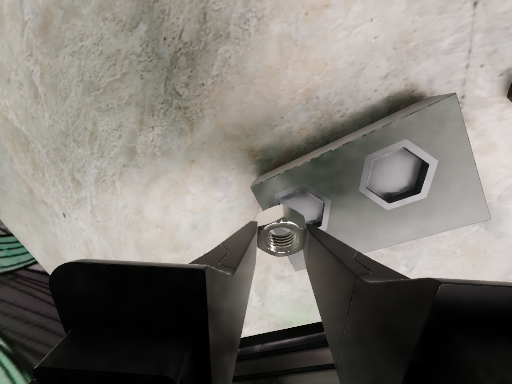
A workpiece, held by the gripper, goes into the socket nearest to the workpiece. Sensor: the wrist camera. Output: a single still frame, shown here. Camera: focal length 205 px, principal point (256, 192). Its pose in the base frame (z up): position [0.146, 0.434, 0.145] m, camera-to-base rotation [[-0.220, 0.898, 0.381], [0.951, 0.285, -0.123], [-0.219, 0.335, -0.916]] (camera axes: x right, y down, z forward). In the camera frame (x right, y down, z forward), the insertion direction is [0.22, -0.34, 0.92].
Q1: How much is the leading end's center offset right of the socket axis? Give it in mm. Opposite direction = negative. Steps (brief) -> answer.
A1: Leading end at (280, 223), socket at (300, 212)
Gap along the axis ≈ 23.5 mm
Pushed straight in, it lands at (284, 206)
Its miss has a component of 17.3 px left
Scale that way ≈ 1.59 px/mm
Offset = 17.3 / 1.59 = 10.9 mm
So: -10.9

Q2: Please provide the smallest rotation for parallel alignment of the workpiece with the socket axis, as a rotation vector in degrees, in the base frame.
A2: [12, -9, 0]

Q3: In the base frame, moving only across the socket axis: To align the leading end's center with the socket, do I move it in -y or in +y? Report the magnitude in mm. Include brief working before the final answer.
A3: Move right ≈ 10.9 mm, along [-0.16, 0.99, 0.00]
Move away from the camera ≈ 2.5 mm, along [0.99, 0.16, 0.00]
y: 10.9 × 0.99 + 2.5 × 0.16 = 11.2 mm
So: 11.2 mm +y

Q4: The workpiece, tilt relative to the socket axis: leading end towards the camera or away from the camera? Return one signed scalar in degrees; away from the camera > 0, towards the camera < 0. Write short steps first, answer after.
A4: If it were straight, the workpiece would be seen about 29° from end-on
It's seen about 40° from end-on
Its back end leans 40 - 29 = 11° away from the camera, so its leading end points towards the camera
So: -11

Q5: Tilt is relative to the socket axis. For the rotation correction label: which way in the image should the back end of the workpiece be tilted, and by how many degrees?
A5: Left, 10°

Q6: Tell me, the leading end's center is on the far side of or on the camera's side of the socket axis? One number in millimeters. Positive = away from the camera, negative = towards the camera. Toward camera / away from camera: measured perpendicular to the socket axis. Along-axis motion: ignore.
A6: -2.5

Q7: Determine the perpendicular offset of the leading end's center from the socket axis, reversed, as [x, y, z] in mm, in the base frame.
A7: [0.7, 11.1, 0.0]

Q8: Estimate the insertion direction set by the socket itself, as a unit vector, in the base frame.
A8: [0.00, 0.00, -1.00]

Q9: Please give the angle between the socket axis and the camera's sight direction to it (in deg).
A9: 25

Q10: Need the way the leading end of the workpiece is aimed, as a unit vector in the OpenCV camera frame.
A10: [0.05, -0.52, 0.85]

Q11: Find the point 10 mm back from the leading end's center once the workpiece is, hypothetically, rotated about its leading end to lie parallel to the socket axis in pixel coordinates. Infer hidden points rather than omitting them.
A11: (277, 233)

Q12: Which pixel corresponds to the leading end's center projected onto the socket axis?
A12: (299, 231)
